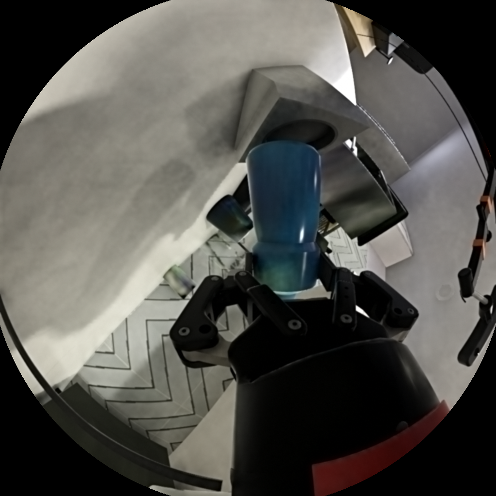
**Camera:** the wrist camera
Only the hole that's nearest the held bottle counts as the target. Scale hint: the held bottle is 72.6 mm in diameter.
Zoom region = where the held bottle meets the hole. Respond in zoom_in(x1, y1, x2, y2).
zoom_in(100, 20, 400, 320)
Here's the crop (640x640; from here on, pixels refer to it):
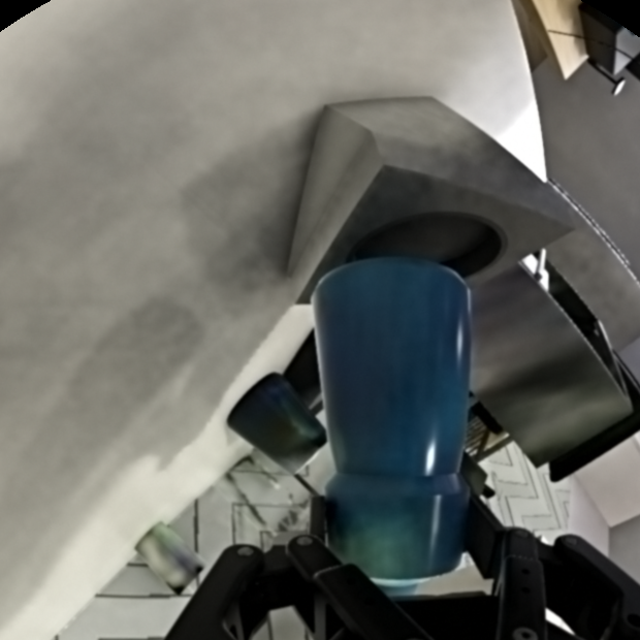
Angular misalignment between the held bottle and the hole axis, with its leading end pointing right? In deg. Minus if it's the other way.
+8
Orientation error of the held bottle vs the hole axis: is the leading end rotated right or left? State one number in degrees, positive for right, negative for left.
+8
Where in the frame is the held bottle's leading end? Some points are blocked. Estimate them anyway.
[391, 289]
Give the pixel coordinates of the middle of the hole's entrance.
[427, 257]
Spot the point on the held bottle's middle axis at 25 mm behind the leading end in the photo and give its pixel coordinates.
[393, 340]
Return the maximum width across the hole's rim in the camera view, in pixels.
151 px
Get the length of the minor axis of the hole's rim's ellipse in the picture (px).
69 px
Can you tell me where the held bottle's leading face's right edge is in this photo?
[465, 286]
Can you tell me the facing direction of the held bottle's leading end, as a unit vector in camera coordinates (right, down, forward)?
[-0.02, -0.99, -0.11]
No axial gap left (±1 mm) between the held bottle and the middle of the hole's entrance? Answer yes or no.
no
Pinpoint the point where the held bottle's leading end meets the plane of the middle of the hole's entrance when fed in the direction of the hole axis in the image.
[384, 260]
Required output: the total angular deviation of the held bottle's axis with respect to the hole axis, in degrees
8°
